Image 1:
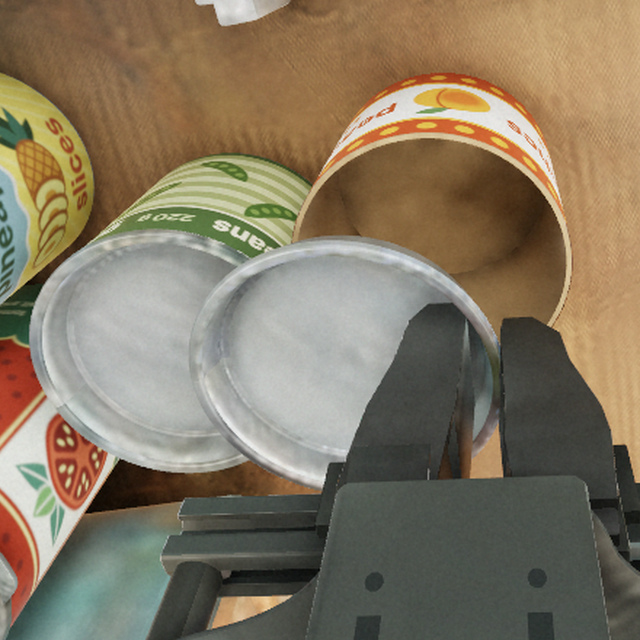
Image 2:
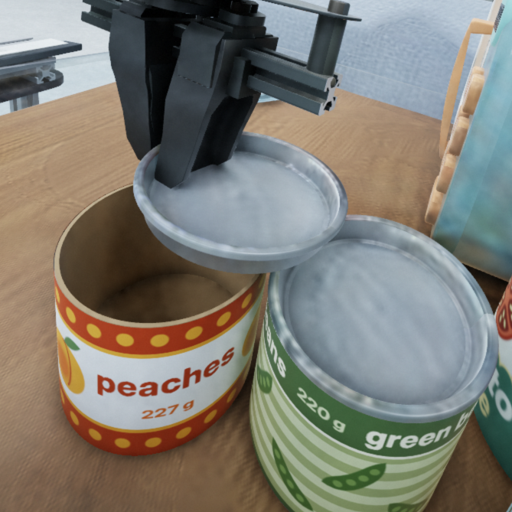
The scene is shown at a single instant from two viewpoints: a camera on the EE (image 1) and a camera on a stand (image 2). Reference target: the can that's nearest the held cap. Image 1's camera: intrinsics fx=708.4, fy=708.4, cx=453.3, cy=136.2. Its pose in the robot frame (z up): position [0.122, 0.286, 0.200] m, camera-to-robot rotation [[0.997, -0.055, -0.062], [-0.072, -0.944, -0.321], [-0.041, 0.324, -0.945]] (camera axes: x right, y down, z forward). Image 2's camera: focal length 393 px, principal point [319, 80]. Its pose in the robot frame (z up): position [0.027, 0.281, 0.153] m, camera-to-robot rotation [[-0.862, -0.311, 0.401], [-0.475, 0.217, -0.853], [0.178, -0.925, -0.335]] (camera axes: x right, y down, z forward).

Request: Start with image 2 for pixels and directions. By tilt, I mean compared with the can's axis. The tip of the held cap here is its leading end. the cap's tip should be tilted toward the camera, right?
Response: no

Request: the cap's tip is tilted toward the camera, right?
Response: yes

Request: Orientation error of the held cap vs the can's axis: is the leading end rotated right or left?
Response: Left

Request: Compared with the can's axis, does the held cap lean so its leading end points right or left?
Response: Left

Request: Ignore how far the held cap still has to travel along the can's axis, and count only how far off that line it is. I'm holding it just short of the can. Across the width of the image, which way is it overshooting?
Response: To the right.

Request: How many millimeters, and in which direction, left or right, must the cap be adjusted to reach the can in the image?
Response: 21 mm, left
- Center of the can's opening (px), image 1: [431, 265]
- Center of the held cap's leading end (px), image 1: [354, 352]
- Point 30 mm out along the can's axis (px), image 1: [419, 342]
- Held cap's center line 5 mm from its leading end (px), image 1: [349, 368]
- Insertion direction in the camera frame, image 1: [0.04, -0.32, 0.95]
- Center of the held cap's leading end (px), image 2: [242, 202]
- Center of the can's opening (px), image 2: [173, 235]
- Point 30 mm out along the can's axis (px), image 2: [178, 156]
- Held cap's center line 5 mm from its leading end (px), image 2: [245, 189]
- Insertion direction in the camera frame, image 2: [-0.18, 0.93, 0.34]
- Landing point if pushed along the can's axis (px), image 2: [237, 238]
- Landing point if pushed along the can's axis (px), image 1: [365, 314]

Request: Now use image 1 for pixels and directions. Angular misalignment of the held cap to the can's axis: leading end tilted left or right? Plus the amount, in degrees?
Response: 0°
